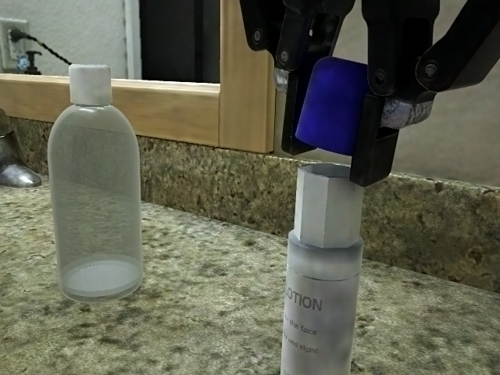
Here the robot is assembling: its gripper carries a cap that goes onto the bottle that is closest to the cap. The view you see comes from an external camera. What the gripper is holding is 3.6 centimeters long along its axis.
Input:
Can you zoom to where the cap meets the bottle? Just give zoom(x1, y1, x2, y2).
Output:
zoom(200, 0, 410, 210)
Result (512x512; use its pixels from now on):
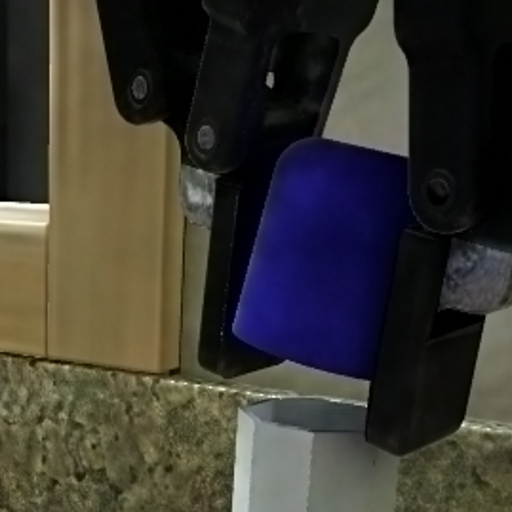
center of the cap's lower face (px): (328, 352)
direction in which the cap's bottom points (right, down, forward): [-0.21, 0.93, 0.31]
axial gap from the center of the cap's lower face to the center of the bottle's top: 11.9 mm
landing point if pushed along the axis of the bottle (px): (323, 415)
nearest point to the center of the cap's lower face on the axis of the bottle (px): (324, 350)
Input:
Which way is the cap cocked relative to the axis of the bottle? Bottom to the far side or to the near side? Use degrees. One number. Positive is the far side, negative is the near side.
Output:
1
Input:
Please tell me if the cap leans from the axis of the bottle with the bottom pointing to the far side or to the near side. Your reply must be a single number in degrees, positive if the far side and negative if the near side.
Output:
1
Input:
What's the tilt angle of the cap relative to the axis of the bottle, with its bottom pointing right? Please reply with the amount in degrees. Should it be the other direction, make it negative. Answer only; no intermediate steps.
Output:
-11
